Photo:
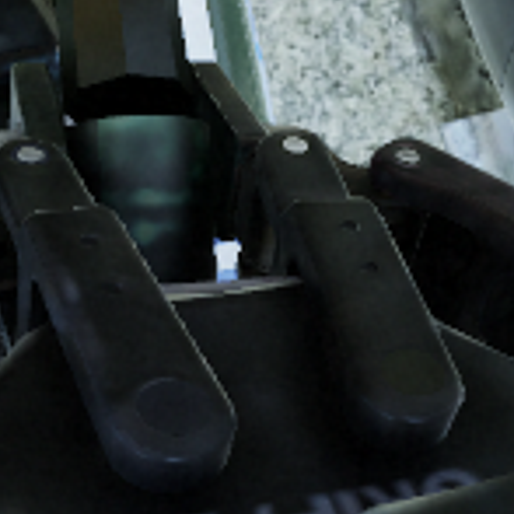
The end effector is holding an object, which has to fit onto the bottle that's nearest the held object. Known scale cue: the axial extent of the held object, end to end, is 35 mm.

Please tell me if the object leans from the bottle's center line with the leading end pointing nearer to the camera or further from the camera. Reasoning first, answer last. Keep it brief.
Leading end at (128, 134)
10 mm back along its center line: (131, 186)
If it were straight, that would be at (133, 183)
The difference has a component of 4.4 px further from the camera
At about 1.97 px/mm, that's 4.4 / 1.97 = 2.2 mm
Its back end leans asin(2.2 / 10) = 13° that way, so its leading end points nearer to the camera
Answer: nearer
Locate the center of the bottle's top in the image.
(128, 106)
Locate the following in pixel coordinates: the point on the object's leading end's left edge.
(48, 139)
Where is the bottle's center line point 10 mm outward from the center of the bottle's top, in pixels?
(133, 153)
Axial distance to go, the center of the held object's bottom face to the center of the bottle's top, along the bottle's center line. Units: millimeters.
5.8 mm
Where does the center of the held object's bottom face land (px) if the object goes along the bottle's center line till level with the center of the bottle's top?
(125, 107)
